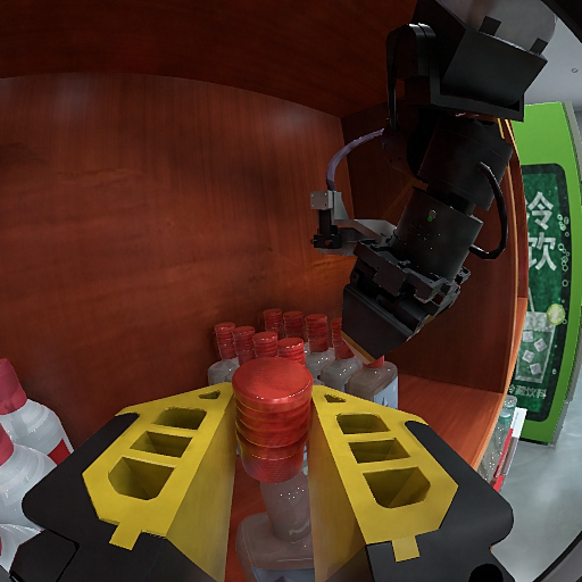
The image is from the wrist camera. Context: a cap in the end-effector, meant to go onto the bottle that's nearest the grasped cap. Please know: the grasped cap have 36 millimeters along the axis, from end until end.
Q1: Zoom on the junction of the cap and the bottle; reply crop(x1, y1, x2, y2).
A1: crop(160, 280, 410, 530)
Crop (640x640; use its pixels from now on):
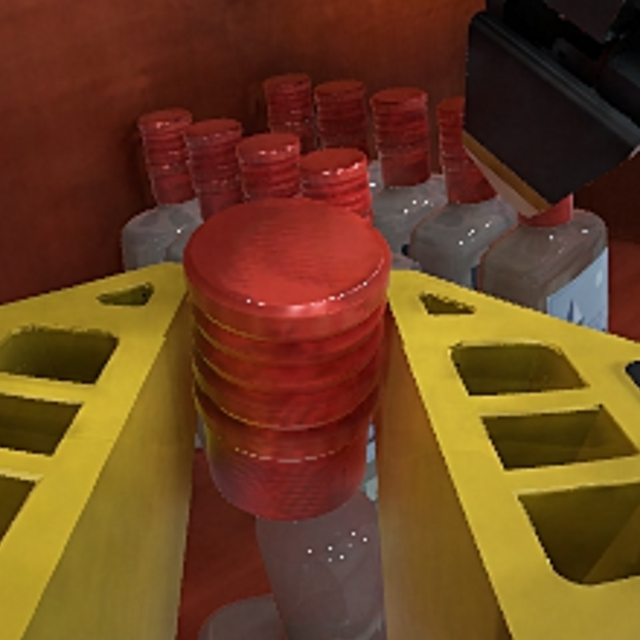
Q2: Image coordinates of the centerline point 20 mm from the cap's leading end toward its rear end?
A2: [287, 358]
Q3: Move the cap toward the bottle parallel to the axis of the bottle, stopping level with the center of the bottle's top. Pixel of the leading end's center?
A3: [304, 541]
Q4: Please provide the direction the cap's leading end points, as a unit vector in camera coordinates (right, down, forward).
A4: [-0.03, 0.95, 0.30]
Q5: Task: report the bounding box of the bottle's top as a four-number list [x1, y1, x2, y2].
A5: [255, 480, 376, 564]
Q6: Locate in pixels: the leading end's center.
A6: [287, 463]
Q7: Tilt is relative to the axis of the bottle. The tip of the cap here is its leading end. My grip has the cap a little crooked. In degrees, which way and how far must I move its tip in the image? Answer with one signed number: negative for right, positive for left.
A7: -7°
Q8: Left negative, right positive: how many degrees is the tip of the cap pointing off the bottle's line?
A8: -7°
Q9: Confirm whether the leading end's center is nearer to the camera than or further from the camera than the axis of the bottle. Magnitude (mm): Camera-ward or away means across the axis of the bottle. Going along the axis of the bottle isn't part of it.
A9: 4 mm nearer
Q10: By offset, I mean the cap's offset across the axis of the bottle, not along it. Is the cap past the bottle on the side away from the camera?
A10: No
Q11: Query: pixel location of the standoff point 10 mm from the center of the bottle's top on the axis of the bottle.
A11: [306, 475]
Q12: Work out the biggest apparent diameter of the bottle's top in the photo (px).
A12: 122
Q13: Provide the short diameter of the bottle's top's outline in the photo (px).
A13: 83
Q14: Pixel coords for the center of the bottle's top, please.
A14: [315, 520]
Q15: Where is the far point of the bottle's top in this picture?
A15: [307, 481]
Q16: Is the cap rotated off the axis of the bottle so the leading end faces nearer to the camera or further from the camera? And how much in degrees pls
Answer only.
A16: 9 degrees further
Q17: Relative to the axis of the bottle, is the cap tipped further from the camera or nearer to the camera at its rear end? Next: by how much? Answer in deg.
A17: 9 degrees nearer
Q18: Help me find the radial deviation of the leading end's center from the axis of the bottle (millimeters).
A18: 5
